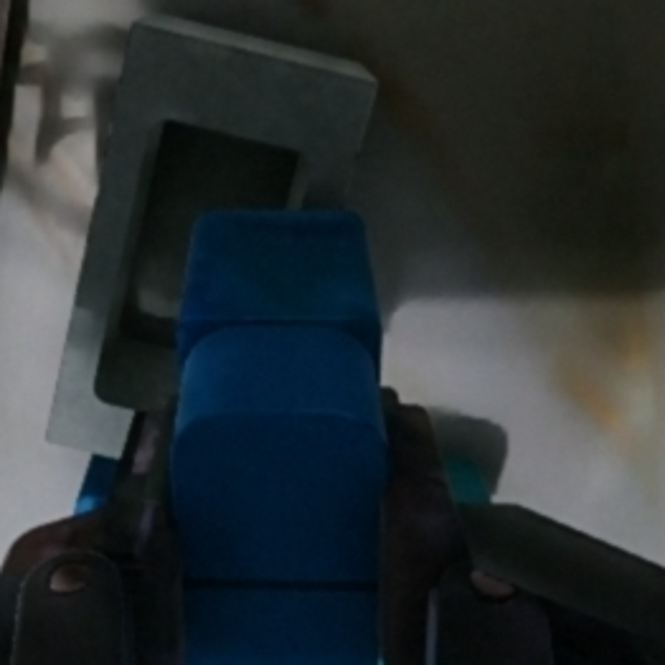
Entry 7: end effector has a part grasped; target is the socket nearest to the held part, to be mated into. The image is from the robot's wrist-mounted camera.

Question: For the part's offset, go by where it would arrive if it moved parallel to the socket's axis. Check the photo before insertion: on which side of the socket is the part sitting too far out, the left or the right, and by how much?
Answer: The right, 18.1 mm
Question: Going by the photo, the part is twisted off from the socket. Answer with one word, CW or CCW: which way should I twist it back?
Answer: CW
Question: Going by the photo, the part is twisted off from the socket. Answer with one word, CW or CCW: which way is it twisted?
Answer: CCW
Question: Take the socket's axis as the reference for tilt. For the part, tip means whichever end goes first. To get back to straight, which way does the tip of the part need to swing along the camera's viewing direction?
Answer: Away from the camera
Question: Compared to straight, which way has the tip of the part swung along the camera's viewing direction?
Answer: Toward the camera
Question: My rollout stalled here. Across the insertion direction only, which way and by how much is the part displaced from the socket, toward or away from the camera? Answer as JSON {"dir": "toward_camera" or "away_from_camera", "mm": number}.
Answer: {"dir": "away_from_camera", "mm": 9.4}
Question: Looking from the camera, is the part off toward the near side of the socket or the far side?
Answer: Far side
